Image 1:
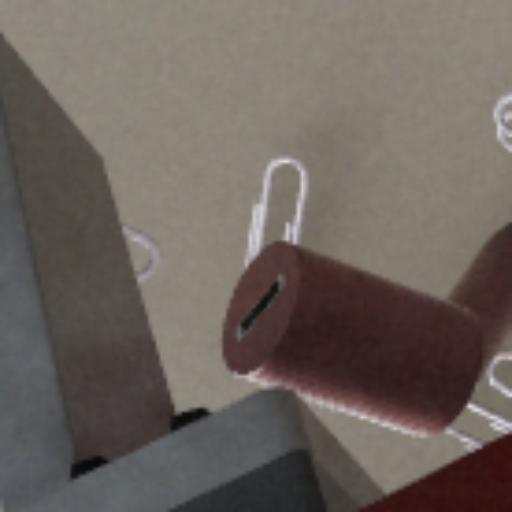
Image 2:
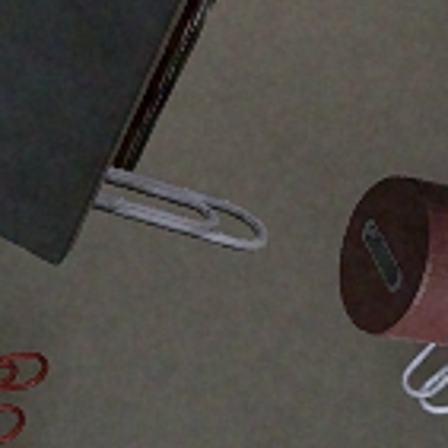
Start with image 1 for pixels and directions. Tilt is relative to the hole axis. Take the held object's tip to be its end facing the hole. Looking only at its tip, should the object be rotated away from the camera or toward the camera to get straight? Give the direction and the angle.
Toward the camera, 6.3°

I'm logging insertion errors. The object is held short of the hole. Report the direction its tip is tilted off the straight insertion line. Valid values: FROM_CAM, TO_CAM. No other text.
FROM_CAM

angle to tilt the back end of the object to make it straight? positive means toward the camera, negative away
-6.3°
